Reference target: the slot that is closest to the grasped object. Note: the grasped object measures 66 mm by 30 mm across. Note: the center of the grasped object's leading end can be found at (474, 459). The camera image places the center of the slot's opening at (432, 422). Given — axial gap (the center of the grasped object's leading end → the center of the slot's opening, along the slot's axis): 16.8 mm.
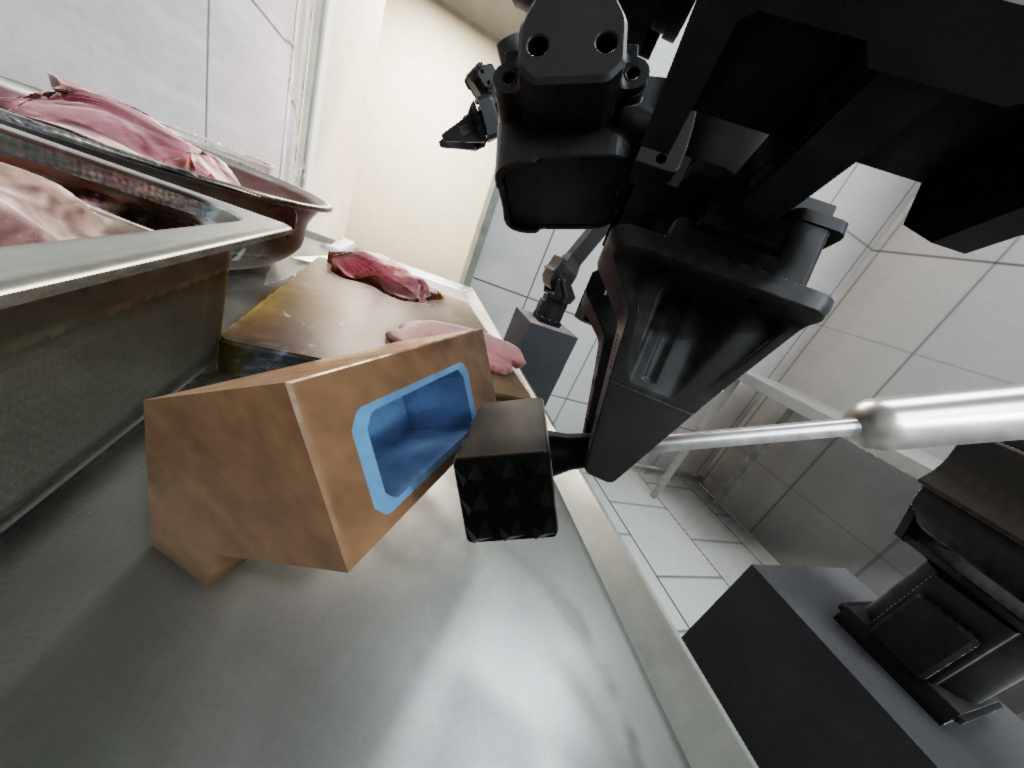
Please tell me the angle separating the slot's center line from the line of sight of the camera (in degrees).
56
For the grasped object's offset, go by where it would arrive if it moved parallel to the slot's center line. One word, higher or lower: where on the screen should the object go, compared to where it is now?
higher
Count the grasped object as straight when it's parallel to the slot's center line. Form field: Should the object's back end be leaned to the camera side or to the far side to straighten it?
The back end should be leaned 15° to the camera side.
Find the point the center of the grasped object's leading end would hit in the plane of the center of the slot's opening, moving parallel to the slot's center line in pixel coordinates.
(438, 460)
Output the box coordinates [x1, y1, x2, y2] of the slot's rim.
[363, 367, 473, 505]
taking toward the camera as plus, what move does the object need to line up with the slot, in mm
+4.3 mm
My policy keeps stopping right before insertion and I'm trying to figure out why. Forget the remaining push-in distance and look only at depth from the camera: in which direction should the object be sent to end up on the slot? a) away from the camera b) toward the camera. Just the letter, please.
b
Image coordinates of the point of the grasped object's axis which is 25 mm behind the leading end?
(537, 454)
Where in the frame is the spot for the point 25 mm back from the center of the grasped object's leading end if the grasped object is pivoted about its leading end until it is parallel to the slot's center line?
(534, 459)
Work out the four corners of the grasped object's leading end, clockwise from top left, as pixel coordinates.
(480, 402), (489, 458), (465, 546), (450, 462)
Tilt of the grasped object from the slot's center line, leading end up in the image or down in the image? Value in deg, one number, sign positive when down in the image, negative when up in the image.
3
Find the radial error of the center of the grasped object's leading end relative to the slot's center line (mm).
16.1
